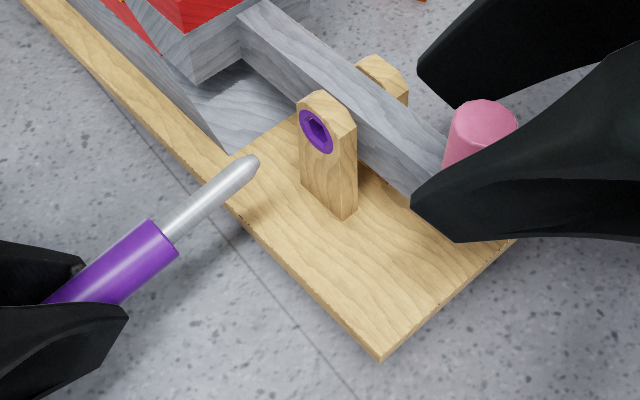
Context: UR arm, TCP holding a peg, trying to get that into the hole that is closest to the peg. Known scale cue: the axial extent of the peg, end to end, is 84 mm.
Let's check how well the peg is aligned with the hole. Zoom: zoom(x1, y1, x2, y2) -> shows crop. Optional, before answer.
zoom(130, 40, 350, 260)
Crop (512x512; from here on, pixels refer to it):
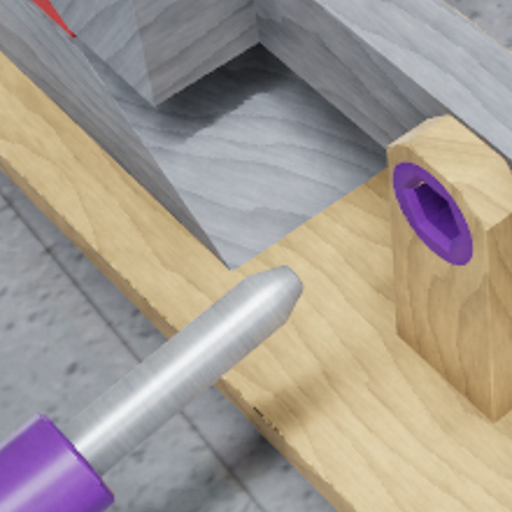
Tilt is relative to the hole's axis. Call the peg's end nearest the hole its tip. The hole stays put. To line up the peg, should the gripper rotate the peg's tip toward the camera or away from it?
Rotate the tip 9° away from the camera.
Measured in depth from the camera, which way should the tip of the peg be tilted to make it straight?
Away from the camera
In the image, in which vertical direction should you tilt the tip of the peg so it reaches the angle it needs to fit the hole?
Down
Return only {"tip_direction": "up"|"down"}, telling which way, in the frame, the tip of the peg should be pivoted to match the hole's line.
{"tip_direction": "down"}
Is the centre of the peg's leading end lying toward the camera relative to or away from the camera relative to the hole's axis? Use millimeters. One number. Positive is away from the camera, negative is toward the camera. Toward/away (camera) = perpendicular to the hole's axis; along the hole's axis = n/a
-5.3
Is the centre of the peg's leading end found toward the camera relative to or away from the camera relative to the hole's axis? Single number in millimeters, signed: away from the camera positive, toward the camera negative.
-5.3
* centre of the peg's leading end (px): [295, 276]
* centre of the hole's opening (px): [433, 213]
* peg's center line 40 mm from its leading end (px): [55, 474]
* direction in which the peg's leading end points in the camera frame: [0.74, -0.64, 0.21]
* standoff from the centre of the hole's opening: 24.1 mm
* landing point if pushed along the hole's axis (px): [431, 182]
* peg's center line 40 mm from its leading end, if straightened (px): [41, 450]
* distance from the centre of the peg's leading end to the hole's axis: 6.5 mm
